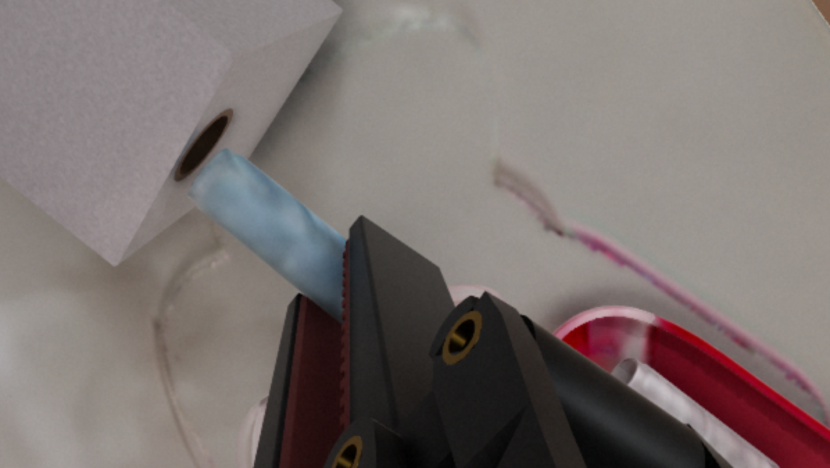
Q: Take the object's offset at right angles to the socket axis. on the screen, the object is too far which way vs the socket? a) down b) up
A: a
